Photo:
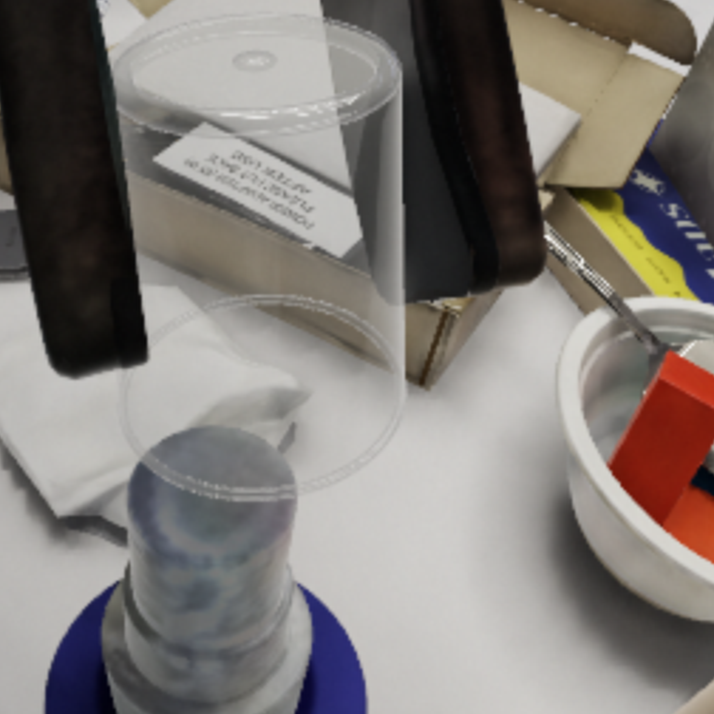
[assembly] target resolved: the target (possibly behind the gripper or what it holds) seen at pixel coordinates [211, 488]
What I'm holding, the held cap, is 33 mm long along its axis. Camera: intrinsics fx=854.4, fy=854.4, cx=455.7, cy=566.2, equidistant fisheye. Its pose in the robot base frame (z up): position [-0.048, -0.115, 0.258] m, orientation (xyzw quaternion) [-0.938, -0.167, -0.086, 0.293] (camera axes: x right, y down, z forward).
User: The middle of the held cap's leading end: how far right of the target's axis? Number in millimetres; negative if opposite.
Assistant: 4.0

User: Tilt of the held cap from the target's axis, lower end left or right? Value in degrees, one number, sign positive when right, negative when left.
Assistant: 7

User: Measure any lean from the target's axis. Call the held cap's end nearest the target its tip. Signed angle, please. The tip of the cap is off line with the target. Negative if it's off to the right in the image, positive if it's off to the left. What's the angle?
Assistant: -7°

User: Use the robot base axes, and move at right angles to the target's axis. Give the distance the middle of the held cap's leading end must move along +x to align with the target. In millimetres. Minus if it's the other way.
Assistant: -2.0

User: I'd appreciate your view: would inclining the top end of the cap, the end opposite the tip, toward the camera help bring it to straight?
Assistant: Yes

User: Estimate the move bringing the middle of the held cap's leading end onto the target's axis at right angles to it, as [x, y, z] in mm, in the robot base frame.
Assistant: [-2.0, -5.7, 0.0]

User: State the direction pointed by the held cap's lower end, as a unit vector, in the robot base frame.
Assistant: [0.13, 0.00, -0.99]

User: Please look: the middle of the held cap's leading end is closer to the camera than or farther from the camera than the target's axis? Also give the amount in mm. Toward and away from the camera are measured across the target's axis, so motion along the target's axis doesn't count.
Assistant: farther, 4.6 mm

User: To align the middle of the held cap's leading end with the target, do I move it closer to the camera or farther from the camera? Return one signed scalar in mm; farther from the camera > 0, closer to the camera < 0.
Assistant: -4.6

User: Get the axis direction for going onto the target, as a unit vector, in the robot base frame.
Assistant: [0.00, 0.00, -1.00]
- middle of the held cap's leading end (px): (261, 389)
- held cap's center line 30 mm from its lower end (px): (254, 94)
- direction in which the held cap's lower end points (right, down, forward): [-0.13, 0.56, 0.82]

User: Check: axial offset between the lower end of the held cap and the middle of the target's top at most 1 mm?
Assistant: no
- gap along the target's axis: 10.0 mm
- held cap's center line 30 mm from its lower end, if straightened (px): (305, 106)
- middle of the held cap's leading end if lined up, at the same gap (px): (215, 423)
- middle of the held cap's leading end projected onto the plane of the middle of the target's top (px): (253, 455)
